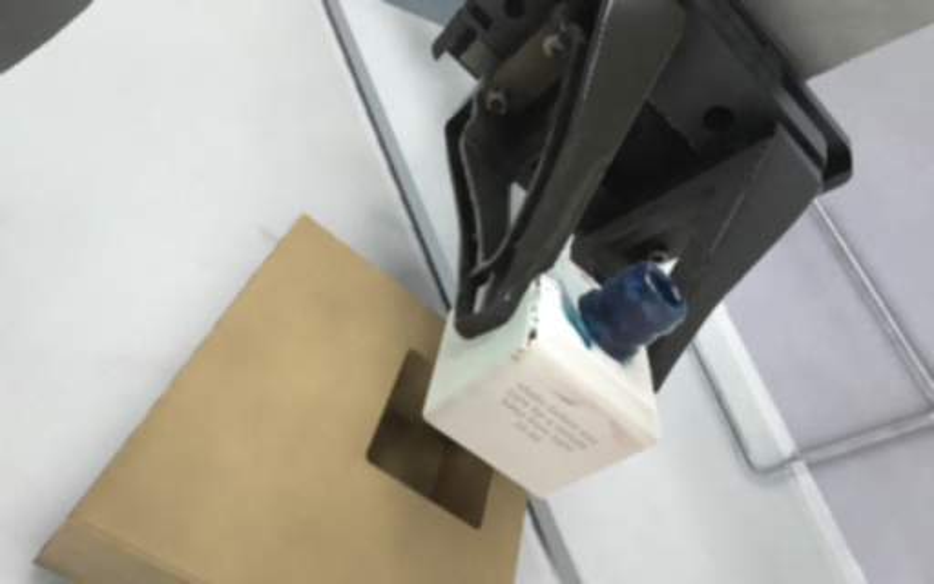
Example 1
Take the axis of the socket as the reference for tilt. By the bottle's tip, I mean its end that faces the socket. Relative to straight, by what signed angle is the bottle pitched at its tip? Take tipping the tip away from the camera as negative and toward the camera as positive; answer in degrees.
+5°
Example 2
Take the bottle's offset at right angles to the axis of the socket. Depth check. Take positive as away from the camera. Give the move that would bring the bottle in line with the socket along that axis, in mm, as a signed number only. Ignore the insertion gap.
+4.3
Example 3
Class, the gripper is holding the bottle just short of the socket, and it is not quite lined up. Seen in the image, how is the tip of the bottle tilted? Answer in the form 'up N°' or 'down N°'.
down 4°
